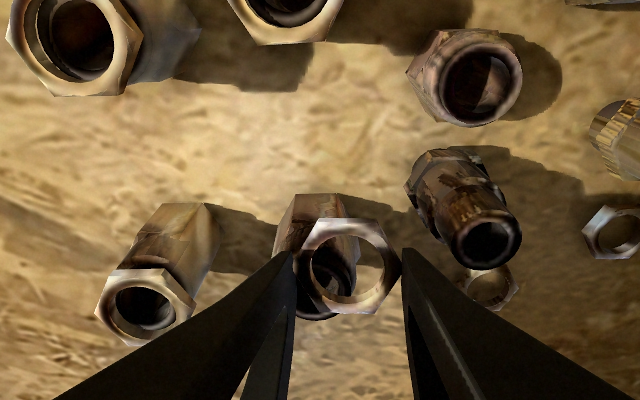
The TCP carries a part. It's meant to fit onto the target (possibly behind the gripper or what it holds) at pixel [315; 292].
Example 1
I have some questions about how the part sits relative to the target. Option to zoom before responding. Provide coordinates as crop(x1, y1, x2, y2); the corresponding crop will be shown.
crop(220, 110, 460, 350)
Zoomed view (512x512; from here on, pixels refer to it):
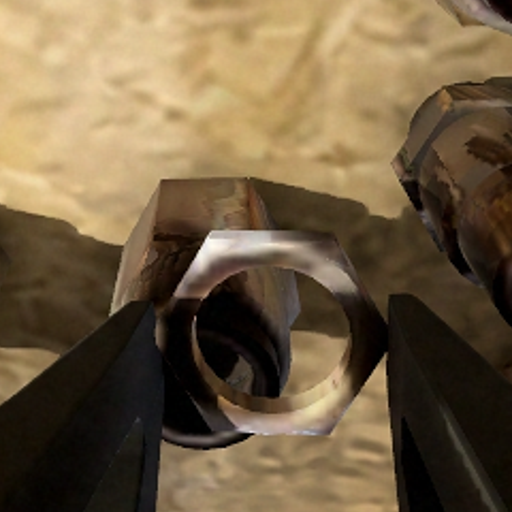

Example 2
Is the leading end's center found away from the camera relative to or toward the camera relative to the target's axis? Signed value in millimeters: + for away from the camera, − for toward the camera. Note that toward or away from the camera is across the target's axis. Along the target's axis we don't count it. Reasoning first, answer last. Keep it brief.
Leading end at (271, 328), target at (203, 388)
Gap along the axis ≈ 6.4 mm
Pushed straight on, it lands at (268, 301)
Its miss has a component of 85.2 px toward the camera
Scale that way ≈ 6.3 px/mm
Offset = 85.2 / 6.3 = 13.5 mm
Answer: -13.5

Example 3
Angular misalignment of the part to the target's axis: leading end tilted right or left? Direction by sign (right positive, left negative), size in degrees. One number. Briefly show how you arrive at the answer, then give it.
Leading end at (271, 328)
10 mm back along its center line: (269, 364)
If it were straight, that would be at (276, 376)
The difference has a component of 6.6 px left
At about 8.83 px/mm, that's 6.6 / 8.83 = 0.7 mm
Its tail end leans asin(0.7 / 10) = 4° that way, so its leading end points right
Answer: 4

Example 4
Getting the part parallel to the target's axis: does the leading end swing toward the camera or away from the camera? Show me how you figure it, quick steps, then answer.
Leading end at (271, 328)
10 mm back along its center line: (269, 364)
If it were straight, that would be at (276, 376)
The difference has a component of 11.8 px toward the camera
At about 7.32 px/mm, that's 11.8 / 7.32 = 1.6 mm
Its tail end leans asin(1.6 / 10) = 9° that way, so its leading end points away from the camera
Answer: Toward
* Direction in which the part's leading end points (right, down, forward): [0.08, -0.26, 0.96]
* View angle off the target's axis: 37°
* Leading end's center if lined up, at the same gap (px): (202, 418)
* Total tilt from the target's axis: 10°
